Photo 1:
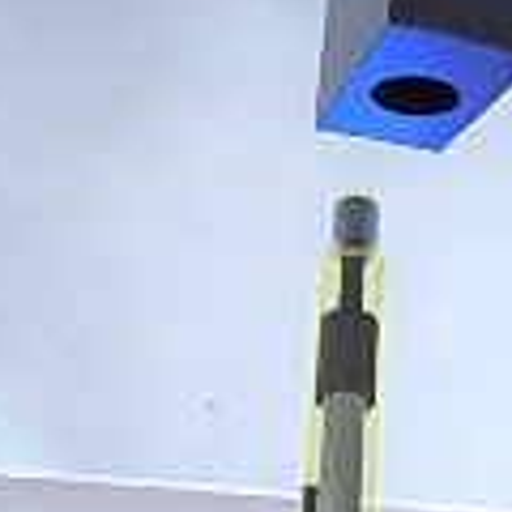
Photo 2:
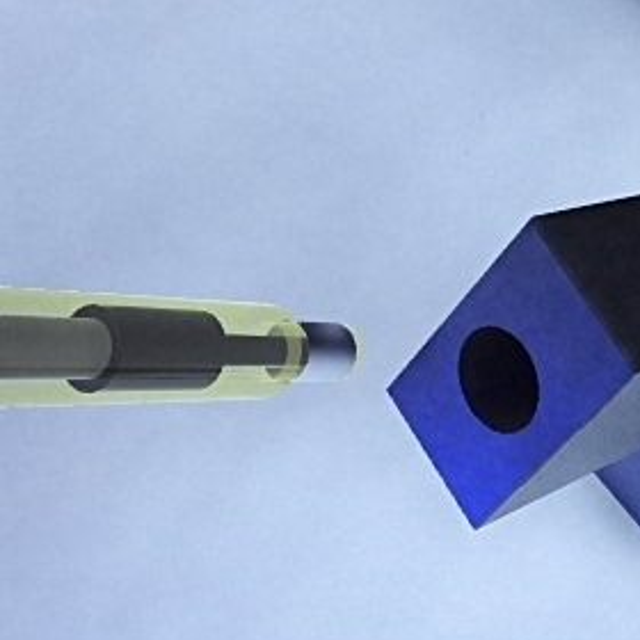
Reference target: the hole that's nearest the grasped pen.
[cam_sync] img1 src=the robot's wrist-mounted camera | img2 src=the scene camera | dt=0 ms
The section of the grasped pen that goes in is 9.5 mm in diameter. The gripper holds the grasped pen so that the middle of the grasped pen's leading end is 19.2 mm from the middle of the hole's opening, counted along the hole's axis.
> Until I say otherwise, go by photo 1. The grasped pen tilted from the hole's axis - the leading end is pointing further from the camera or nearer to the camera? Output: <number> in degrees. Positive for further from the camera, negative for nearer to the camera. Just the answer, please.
18
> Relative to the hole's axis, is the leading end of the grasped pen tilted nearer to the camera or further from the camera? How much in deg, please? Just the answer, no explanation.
further, 18°
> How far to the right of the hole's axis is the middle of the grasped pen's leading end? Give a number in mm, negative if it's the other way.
-7.3
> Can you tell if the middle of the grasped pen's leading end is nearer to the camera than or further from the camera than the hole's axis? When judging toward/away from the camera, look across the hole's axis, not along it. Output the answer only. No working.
nearer
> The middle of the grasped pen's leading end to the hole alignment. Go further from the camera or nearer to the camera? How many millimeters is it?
further, 4.5 mm
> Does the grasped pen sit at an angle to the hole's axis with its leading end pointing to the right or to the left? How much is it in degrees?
left, 1°
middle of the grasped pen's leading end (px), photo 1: (357, 201)
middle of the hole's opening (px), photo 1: (415, 96)
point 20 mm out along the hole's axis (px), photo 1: (408, 220)
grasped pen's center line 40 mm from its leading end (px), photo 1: (341, 469)
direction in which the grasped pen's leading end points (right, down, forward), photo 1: [0.00, -0.89, 0.45]
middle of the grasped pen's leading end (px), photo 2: (342, 352)
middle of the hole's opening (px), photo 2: (497, 380)
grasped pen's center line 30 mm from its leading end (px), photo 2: (100, 348)
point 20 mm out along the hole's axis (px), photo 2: (366, 426)
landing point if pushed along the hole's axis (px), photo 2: (470, 316)
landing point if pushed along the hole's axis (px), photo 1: (366, 80)
